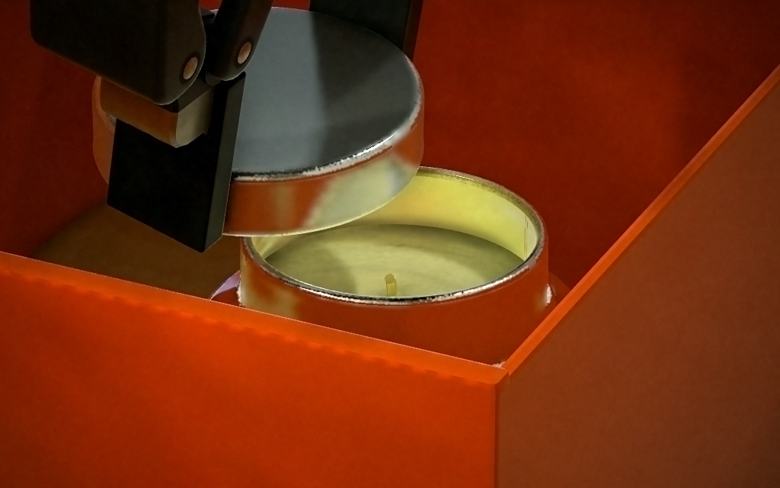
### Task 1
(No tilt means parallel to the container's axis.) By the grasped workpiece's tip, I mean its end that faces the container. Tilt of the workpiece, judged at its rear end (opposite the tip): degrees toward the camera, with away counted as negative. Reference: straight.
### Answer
7.6°
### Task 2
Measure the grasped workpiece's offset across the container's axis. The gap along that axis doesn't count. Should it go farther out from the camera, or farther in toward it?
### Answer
Farther in toward the camera, 14.4 mm.
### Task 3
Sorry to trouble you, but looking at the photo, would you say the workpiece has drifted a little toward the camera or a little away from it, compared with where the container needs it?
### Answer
away
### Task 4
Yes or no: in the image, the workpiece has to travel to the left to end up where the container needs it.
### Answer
No
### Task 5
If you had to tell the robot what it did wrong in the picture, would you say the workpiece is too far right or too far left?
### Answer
I'd say it's too far left.
